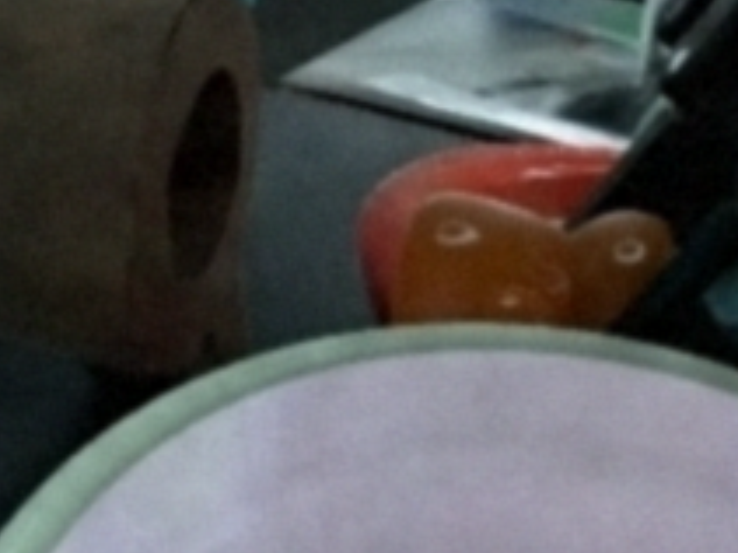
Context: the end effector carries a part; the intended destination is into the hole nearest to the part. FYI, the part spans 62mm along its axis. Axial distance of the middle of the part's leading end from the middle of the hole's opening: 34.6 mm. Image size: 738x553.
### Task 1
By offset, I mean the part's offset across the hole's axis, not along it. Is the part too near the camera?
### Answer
Yes
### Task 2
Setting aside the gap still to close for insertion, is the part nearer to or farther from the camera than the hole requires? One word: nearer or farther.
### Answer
nearer
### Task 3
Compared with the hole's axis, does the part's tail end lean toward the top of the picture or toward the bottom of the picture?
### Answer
up
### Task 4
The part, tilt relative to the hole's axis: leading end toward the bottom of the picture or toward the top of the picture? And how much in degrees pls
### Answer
6° down
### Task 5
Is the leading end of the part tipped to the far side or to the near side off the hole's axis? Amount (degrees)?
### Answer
4° to the far side
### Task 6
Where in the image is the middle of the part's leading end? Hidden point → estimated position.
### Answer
(396, 310)
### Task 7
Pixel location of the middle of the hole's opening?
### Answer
(208, 177)
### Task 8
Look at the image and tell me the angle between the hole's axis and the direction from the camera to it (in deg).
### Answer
74
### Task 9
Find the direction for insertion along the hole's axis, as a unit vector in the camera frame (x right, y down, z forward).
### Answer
[-0.95, -0.18, 0.25]
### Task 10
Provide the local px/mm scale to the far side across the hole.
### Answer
1.7
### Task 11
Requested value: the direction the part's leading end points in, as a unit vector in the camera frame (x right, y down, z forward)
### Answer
[-0.94, -0.07, 0.33]
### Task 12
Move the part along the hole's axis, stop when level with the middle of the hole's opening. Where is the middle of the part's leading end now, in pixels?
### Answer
(183, 270)
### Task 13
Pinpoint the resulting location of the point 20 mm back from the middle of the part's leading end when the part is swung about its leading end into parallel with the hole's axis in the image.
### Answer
(523, 334)
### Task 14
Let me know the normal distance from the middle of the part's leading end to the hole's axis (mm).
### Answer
16.7
